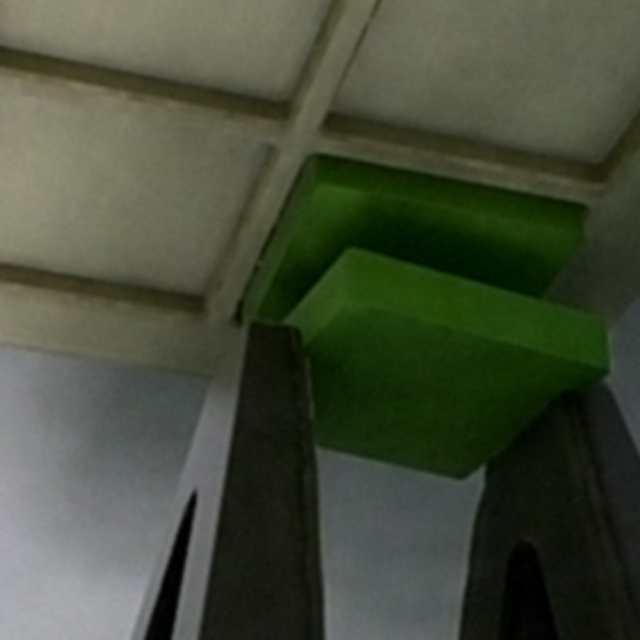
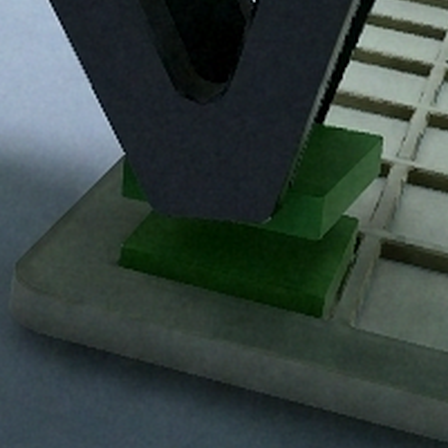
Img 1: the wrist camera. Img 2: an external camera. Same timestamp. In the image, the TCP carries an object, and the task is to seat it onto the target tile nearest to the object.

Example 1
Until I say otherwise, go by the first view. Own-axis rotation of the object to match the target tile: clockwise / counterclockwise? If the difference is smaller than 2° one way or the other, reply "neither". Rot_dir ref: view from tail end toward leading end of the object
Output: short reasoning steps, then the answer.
Across its leading end, its midline runs from (285, 316) to (529, 380)
Matched to the target tile, that would run from (278, 325) to (538, 372)
So it's rolled about 8° clockwise
Final answer: counterclockwise

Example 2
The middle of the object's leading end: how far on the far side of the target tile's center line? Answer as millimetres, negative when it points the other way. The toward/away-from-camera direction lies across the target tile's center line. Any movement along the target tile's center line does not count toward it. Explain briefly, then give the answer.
The first view: leading end at (411, 349), target tile at (404, 293)
The second view: leading end at (255, 185), target tile at (247, 230)
Let g be the gap along the axis, d the offset away from the first view's camera, and s the offset to the right in the first view
s ≈ 0.2 mm
In the first view it looks 5.1 mm out along the axis: 0.8 g + 0.6 d = 5.1
In the second view it looks 0.1 mm across the axis (right is positive): -0.98 d + 0.22 s = 0.1
Solving: g = 6.4 mm, d = -0.1 mm
Final answer: -0.1

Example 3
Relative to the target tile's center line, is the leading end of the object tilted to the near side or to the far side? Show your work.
Leading end at (411, 349)
10 mm back along its center line: (413, 448)
If it were straight, that would be at (417, 444)
The difference has a component of 4.1 px to the far side
At about 5.84 px/mm, that's 4.1 / 5.84 = 0.7 mm
Its tail end leans asin(0.7 / 10) = 4° that way, so its leading end points to the near side
Final answer: near side

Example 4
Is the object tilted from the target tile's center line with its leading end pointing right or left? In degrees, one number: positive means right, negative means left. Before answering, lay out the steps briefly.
Leading end at (411, 349)
10 mm back along its center line: (413, 448)
If it were straight, that would be at (417, 444)
The difference has a component of 4.9 px left
At about 11.57 px/mm, that's 4.9 / 11.57 = 0.4 mm
Its tail end leans asin(0.4 / 10) = 2° that way, so its leading end points right
Final answer: 2

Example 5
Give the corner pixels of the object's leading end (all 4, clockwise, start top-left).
(349, 244), (609, 317), (461, 434), (231, 378)

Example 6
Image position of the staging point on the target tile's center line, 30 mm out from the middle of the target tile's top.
(424, 589)

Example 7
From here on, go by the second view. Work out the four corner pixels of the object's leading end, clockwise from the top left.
(119, 197), (203, 137), (380, 174), (318, 242)

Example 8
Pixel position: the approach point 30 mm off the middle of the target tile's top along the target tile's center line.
(285, 3)

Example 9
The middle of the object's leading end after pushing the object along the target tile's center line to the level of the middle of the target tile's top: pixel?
(247, 231)

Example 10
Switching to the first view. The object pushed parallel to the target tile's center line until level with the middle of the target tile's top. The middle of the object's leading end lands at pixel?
(407, 293)

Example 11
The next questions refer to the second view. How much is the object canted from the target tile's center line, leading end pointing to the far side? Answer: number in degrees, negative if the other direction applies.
-1
